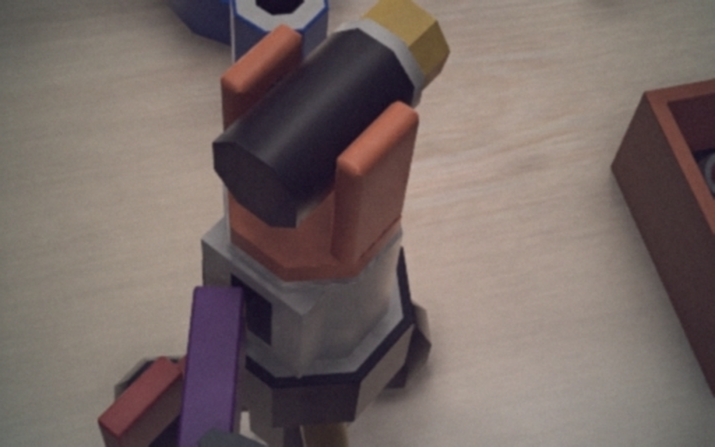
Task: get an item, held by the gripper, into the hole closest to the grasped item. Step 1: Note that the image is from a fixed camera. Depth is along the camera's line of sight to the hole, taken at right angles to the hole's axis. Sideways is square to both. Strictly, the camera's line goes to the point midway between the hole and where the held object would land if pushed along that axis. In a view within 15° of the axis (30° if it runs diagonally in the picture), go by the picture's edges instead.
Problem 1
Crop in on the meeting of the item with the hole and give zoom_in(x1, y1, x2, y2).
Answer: zoom_in(10, 137, 320, 447)
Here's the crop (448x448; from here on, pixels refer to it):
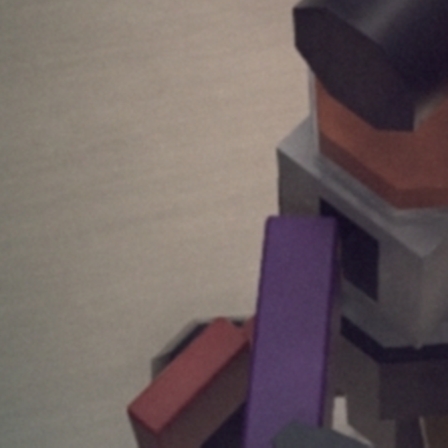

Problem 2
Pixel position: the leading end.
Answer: [306, 248]

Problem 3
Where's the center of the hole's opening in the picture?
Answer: [349, 252]

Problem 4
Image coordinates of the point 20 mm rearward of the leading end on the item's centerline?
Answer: [296, 355]

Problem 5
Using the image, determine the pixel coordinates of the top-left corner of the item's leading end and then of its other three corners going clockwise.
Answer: [265, 211], [338, 214], [344, 282], [276, 279]

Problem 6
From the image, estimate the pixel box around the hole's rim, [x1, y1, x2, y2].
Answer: [317, 194, 379, 307]

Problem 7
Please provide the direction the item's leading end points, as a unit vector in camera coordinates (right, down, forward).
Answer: [0.02, -0.84, 0.54]

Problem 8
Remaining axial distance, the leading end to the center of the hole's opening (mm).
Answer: 5 mm

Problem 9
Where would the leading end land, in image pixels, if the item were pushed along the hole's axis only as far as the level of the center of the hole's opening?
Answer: [324, 229]

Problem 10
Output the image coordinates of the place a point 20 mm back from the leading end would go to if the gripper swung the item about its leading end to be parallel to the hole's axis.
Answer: [224, 330]

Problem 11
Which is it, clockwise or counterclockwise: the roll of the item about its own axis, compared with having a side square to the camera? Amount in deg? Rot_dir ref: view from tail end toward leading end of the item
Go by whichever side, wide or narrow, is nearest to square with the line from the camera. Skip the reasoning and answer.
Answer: 6° counterclockwise

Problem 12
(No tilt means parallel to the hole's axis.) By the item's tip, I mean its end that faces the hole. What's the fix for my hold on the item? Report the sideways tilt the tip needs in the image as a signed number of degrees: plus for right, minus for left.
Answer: 34°

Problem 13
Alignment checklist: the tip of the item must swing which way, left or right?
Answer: right
